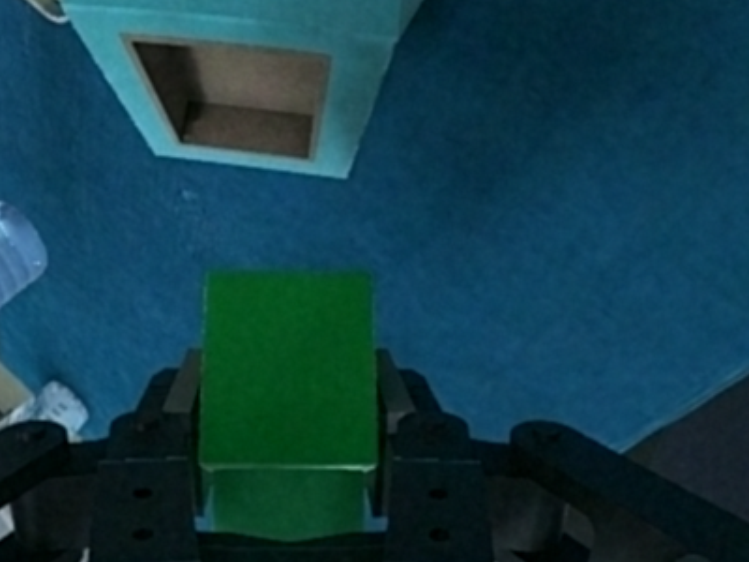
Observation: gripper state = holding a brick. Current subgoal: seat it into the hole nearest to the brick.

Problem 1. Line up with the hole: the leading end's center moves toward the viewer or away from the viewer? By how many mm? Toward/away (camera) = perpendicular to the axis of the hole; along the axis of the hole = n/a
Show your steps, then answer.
Leading end at (288, 316), hole at (235, 110)
Gap along the axis ≈ 42.7 mm
Pushed straight in, it lands at (311, 134)
Its miss has a component of 13.7 px away from the viewer
Scale that way ≈ 1.36 px/mm
Offset = 13.7 / 1.36 = 10.1 mm
=> toward, 10.1 mm

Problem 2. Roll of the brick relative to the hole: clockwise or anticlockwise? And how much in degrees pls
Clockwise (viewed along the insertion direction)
anticlockwise, 1°

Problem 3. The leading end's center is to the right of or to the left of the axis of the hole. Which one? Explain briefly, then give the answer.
Leading end at (288, 316), hole at (235, 110)
Gap along the axis ≈ 42.7 mm
Pushed straight in, it lands at (311, 134)
Its miss has a component of 78.5 px to the right
Scale that way ≈ 4.39 px/mm
Offset = 78.5 / 4.39 = 17.9 mm
=> right

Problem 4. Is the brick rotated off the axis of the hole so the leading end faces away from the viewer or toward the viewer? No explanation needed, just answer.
away

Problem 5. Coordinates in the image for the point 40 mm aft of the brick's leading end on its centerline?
(287, 496)

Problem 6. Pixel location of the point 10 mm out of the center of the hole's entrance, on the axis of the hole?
(229, 153)

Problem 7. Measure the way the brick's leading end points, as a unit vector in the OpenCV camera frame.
[0.01, -0.92, 0.38]

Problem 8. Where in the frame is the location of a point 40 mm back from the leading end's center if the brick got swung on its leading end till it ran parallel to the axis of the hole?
(264, 490)
